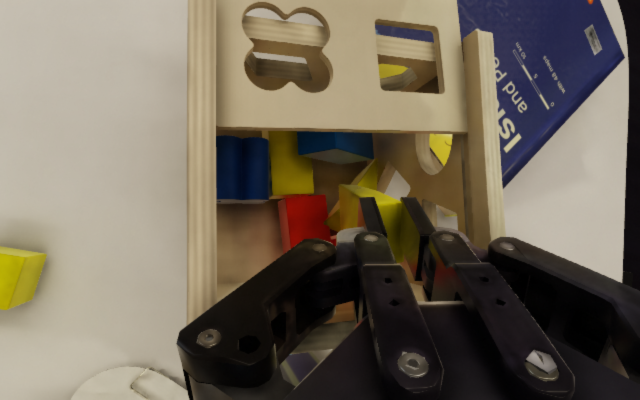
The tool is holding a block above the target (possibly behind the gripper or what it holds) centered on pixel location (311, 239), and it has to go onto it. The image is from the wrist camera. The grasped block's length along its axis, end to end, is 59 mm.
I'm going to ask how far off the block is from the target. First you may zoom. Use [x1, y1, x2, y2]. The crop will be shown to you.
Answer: [210, 110, 450, 350]
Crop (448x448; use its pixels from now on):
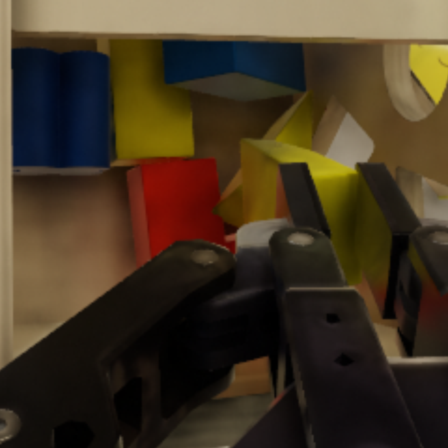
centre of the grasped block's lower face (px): [260, 179]
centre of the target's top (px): [188, 242]
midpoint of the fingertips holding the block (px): [328, 195]
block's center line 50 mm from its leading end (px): [322, 220]
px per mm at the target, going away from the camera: 2.7
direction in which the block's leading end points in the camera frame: [-0.24, -0.20, 0.95]
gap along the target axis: 27.3 mm
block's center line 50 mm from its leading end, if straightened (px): [333, 166]
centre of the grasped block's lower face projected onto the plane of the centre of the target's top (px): [232, 184]

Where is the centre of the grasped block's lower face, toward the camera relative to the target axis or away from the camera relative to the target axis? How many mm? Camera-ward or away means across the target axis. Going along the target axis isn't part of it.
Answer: away, 18.5 mm

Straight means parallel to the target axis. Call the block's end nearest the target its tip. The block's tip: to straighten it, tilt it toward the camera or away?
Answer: Toward, by 4.0°.
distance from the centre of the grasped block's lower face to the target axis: 26.9 mm
